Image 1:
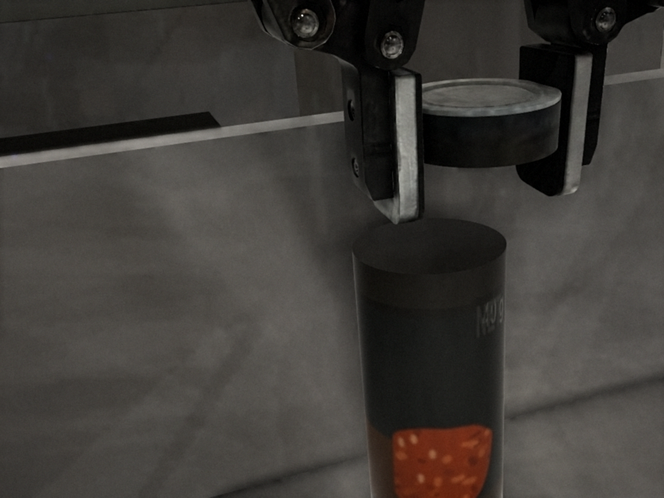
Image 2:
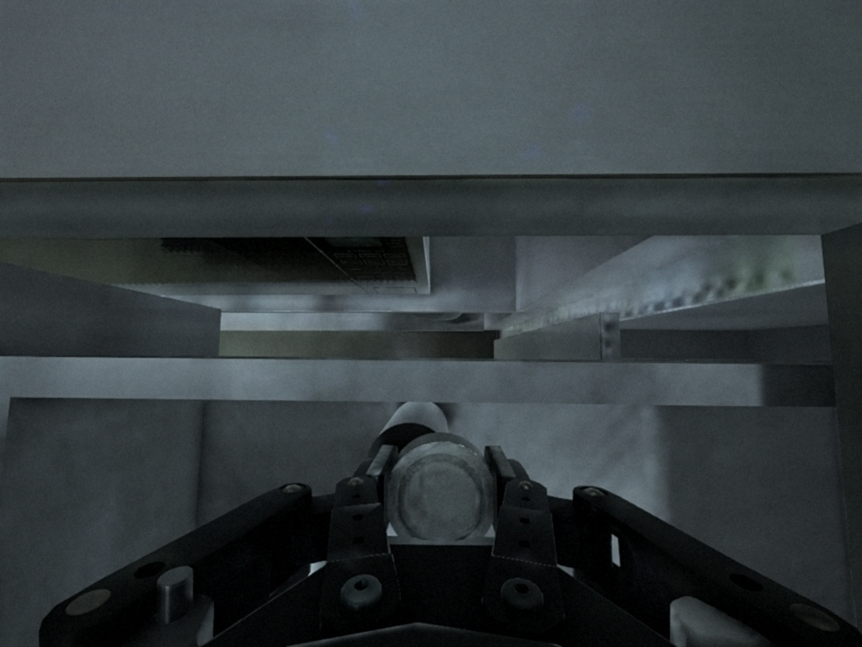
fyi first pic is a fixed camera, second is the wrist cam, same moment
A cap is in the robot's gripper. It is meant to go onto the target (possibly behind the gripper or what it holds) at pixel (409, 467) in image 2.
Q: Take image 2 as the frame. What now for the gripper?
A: Swing the cap's rear end 2.8° closer to the camera, pivoting on its leading end. Move the cap 14 mm left and 3 mm farther from the camera. Then guide it straight on.
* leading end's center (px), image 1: (474, 144)
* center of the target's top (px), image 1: (428, 243)
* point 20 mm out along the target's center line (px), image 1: (425, 169)
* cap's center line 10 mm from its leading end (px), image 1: (475, 105)
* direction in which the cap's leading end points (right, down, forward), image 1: [0.06, 0.91, 0.41]
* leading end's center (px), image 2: (440, 484)
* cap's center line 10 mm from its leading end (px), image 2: (440, 495)
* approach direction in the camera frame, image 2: [0.02, 0.09, 1.00]
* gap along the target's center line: 24 mm
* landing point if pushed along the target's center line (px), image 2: (440, 465)
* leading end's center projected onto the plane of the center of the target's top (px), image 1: (474, 232)
